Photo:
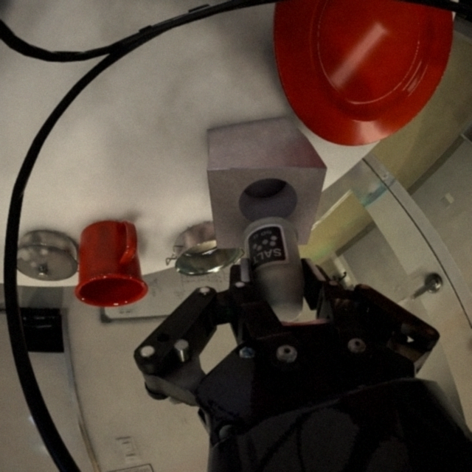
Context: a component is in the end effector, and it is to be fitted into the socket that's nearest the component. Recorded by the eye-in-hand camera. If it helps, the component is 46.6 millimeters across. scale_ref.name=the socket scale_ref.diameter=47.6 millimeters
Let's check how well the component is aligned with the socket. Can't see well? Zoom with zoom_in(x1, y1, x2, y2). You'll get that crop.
zoom_in(140, 130, 400, 390)
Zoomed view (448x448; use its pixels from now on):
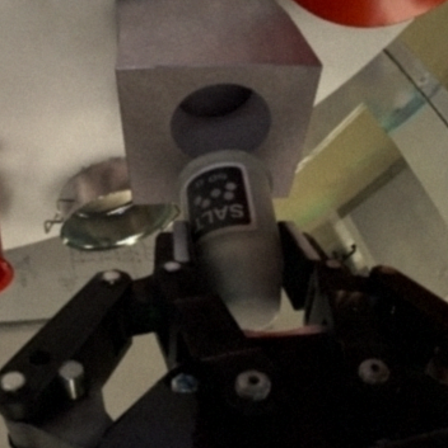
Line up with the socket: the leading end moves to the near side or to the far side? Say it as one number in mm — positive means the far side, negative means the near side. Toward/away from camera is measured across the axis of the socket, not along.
-22.7
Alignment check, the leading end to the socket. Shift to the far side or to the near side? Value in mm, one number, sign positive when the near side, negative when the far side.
22.7
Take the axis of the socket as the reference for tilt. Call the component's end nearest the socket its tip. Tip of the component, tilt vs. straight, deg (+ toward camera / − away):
-5°
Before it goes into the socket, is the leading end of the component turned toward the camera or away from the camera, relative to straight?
away
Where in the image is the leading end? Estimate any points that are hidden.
(223, 186)
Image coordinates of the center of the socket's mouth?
(221, 126)
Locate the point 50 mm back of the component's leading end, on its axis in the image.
(237, 273)
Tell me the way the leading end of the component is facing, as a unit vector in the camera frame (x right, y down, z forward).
[-0.01, -0.67, 0.74]
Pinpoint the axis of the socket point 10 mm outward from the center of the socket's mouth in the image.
(224, 140)
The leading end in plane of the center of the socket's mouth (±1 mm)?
no
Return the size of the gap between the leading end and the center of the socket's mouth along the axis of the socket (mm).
16.9 mm
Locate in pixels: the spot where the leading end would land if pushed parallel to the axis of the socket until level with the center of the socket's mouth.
(219, 161)
